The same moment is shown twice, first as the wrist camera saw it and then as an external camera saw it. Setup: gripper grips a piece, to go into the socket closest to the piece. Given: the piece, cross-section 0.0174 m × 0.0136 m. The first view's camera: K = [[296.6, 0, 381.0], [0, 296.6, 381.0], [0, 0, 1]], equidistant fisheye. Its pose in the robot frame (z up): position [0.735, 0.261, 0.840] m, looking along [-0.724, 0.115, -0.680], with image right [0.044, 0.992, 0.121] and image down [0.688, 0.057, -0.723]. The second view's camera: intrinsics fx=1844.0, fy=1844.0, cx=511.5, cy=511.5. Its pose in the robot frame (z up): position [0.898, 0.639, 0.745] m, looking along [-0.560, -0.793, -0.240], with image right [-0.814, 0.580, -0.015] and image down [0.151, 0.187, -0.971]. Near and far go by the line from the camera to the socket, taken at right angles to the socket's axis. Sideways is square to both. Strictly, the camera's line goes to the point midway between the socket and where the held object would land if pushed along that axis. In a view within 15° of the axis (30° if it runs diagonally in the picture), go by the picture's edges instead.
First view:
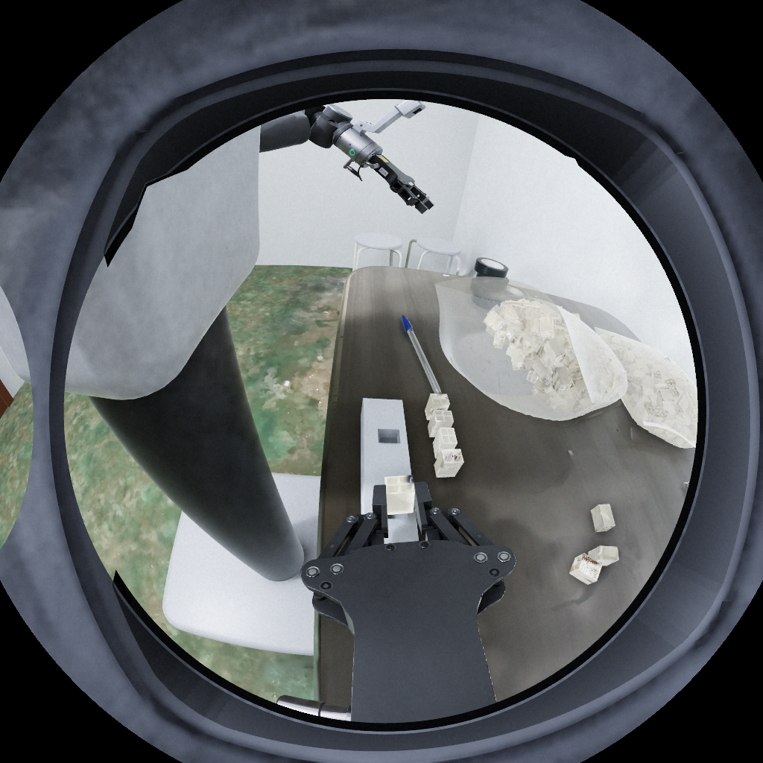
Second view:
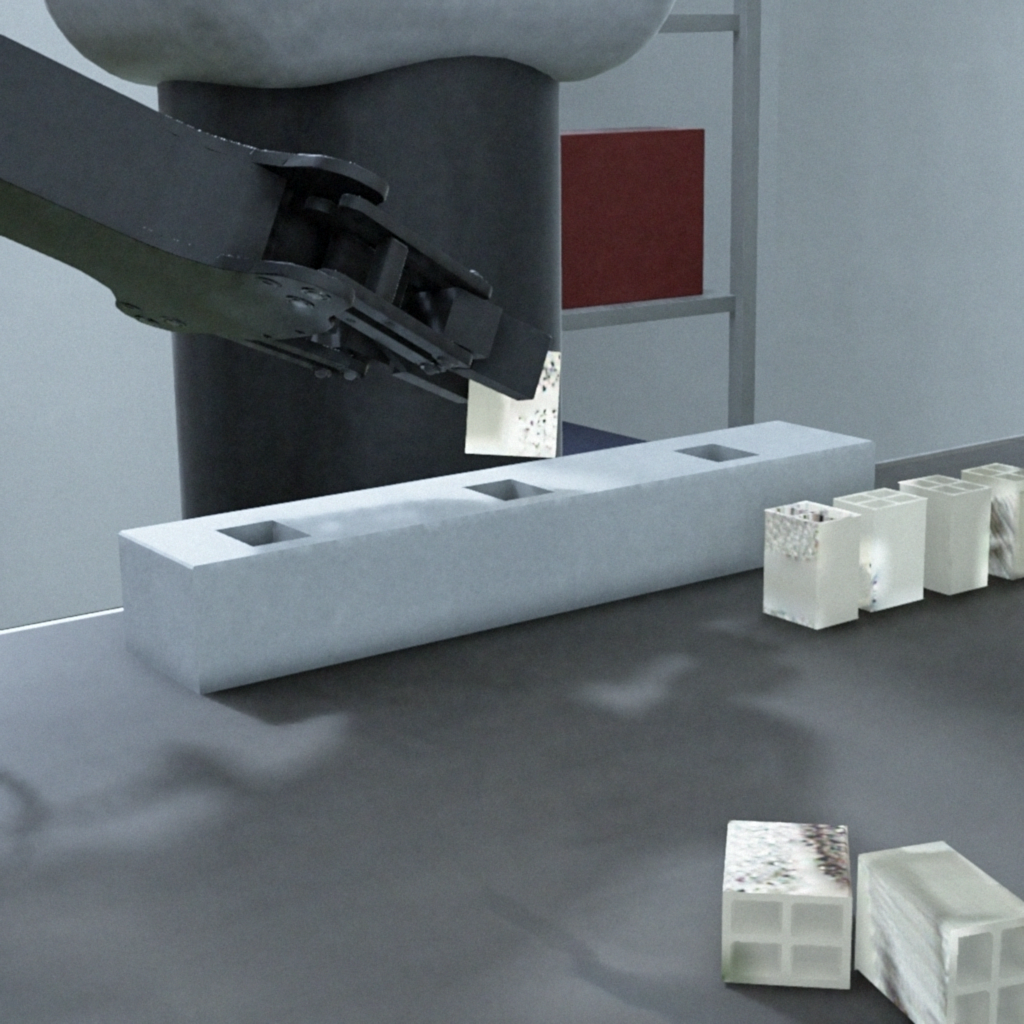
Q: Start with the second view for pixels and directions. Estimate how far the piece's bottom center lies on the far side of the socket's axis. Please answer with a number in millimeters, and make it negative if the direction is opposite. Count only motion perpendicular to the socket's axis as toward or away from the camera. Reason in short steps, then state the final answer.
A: The second view: bottom at (510, 455), socket at (508, 489)
The first view: bottom at (398, 505), socket at (394, 509)
Let g be the gap along the axis, d the offset away from the second view's camera, and s the offset to the right in the second view
s ≈ 0.6 mm
In the second view it looks 7.9 mm out along the axis: 0.97 g + 0.23 d = 7.9
In the first view it looks 1.6 mm across the axis (right is positive): -0.98 d + 0.18 s = 1.6
Solving: g = 8.5 mm, d = -1.5 mm
So: -1.5
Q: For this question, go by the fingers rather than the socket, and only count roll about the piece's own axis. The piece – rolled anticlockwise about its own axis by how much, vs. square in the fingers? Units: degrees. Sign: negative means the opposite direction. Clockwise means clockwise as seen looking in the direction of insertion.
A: 3
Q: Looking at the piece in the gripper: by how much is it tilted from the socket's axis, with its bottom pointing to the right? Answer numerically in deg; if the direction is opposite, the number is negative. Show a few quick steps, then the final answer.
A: Bottom at (510, 455)
10 mm back along its center line: (512, 411)
If it were straight, that would be at (509, 412)
The difference has a component of 3.1 px to the right
At about 4.35 px/mm, that's 3.1 / 4.35 = 0.7 mm
Its tail end leans asin(0.7 / 10) = 4° that way, so its bottom points to the left
So: -4
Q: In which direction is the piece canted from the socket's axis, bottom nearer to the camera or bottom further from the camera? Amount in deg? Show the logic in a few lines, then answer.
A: If it were straight, the piece would be seen about 78° from end-on
It's seen about 90° from end-on
Its tail end leans 90 - 78 = 12° further from the camera, so its bottom points nearer to the camera
So: 12 deg nearer
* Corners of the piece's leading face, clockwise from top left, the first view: (385, 498), (410, 496), (413, 512), (386, 514)
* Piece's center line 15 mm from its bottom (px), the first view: (399, 492)
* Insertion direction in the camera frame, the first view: [-0.12, 0.72, 0.68]
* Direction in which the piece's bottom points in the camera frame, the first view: [0.02, 0.84, 0.55]
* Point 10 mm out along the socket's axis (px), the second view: (507, 447)
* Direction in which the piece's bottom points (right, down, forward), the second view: [-0.06, 1.00, 0.03]
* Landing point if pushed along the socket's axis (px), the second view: (510, 491)
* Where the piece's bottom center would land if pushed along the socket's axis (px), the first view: (396, 510)
